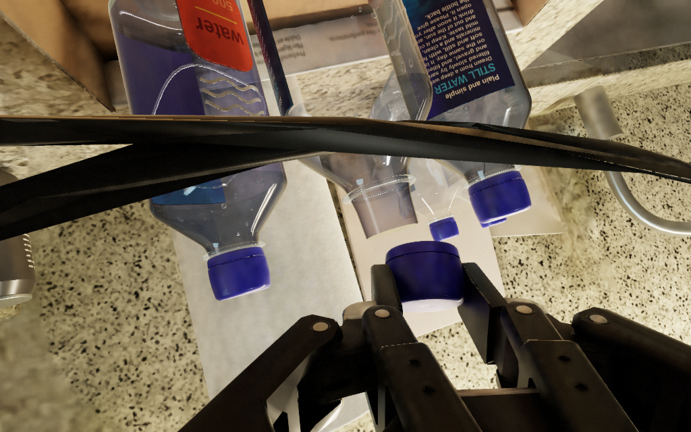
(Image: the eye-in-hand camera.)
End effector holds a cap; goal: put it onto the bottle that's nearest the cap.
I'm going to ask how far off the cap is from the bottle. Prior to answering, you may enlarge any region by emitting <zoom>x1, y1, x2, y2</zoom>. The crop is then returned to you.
<zoom>360, 220, 500, 360</zoom>
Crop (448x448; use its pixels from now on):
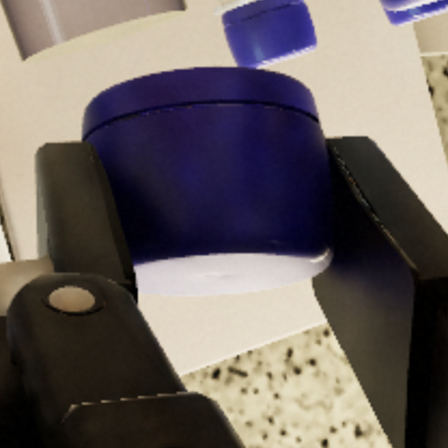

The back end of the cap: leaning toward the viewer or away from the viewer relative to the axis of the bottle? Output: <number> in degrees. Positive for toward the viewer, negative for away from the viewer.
17

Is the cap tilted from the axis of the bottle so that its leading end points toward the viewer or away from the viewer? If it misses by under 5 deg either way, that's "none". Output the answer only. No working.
Away

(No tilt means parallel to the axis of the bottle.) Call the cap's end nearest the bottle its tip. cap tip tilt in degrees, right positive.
12

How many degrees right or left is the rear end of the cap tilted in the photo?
12° left.

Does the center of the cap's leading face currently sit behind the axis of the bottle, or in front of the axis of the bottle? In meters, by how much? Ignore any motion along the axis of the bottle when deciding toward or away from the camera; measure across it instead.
Unclear from this view: somewhere between 0.0160 m in front and 0.0010 m in front. A closer look or another angle would help.
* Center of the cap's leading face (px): (196, 103)
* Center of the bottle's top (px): (104, 37)
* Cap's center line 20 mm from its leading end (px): (211, 261)
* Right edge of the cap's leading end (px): (314, 92)
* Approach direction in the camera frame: [-0.29, -0.95, 0.15]
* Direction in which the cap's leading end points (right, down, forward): [-0.02, -0.92, 0.40]

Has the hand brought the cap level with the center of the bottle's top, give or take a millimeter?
No
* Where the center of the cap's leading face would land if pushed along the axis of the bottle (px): (167, 15)
